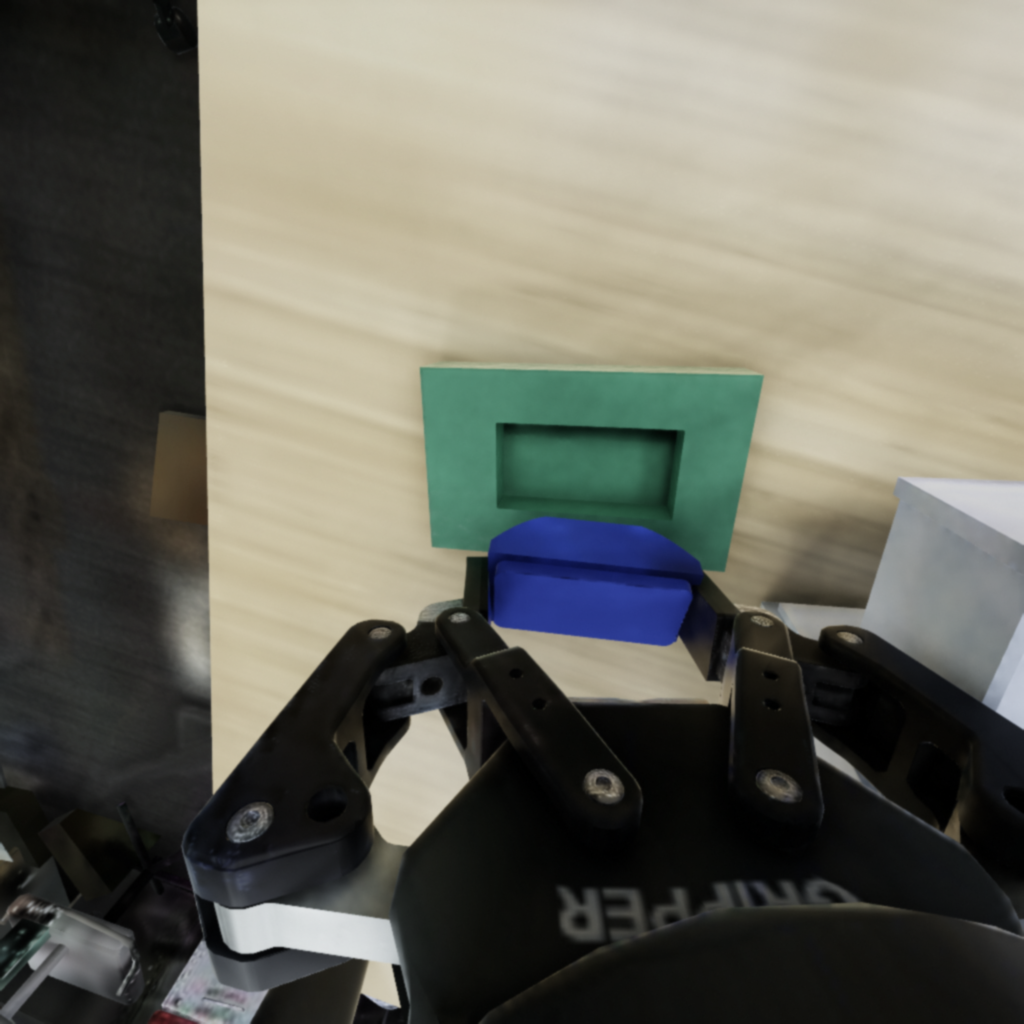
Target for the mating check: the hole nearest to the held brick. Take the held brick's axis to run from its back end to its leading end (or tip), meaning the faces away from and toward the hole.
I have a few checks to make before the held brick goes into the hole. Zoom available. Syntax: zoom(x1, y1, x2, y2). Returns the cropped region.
zoom(480, 360, 800, 680)
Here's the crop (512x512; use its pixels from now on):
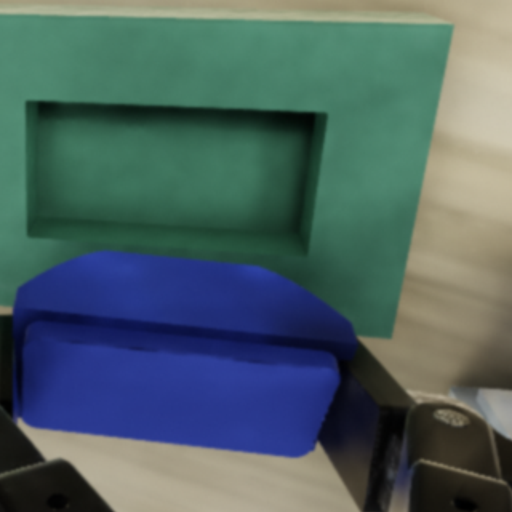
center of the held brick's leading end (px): [169, 314]
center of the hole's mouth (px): [167, 179]
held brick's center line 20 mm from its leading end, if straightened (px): [166, 362]
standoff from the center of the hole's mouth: 14.9 mm

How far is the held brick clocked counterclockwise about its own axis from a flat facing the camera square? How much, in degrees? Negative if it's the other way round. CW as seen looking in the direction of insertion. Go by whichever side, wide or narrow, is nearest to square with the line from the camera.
-9

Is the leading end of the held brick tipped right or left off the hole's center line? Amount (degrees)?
left, 4°

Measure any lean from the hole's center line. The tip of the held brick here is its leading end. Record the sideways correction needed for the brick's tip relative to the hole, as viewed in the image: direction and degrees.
Right, 4°
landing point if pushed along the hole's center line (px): [171, 285]
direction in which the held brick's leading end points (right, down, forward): [0.10, -0.62, 0.78]

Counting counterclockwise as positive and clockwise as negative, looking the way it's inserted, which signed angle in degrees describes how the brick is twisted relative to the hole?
-5°

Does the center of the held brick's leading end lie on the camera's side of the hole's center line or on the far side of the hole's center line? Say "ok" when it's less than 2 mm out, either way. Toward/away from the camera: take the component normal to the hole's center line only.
far side

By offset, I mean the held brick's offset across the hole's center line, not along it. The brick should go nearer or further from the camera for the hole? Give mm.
Nearer, 26.1 mm.

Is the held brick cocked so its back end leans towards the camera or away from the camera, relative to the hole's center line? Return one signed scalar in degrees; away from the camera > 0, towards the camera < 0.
16

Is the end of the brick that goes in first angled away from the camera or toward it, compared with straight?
toward
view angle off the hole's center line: 17°
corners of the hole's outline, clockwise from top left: [25, 99], [328, 112], [307, 257], [26, 237]
